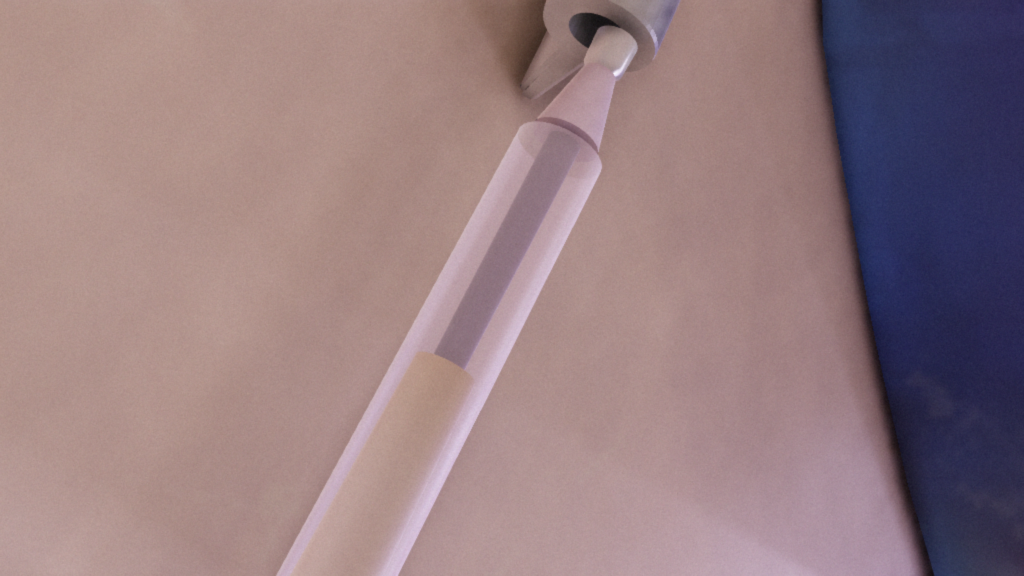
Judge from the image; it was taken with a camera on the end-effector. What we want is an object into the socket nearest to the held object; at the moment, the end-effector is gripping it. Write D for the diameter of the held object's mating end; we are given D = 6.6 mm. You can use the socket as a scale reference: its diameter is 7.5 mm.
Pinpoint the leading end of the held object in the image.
[616, 41]
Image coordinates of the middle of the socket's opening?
[598, 34]
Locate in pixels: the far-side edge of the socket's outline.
[591, 49]
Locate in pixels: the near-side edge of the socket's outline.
[605, 17]
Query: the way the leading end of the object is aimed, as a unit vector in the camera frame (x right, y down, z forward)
[0.43, -0.83, 0.35]
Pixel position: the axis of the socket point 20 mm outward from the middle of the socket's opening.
[532, 174]
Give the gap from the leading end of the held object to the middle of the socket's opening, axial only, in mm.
1.1 mm
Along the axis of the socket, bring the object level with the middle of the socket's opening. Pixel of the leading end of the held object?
[620, 33]
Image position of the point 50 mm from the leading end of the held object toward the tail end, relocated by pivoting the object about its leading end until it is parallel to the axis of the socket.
[437, 430]
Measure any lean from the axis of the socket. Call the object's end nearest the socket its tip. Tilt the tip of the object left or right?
Left
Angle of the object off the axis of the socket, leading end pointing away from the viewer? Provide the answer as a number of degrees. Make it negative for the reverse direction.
1
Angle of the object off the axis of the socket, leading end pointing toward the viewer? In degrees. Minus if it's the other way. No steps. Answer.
-1
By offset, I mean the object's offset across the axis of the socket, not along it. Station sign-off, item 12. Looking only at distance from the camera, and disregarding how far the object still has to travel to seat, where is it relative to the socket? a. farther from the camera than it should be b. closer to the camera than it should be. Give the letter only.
b
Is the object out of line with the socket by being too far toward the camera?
Yes
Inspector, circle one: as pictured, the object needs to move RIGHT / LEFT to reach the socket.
Left
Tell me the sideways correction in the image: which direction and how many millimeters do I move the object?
Left, 2.3 mm
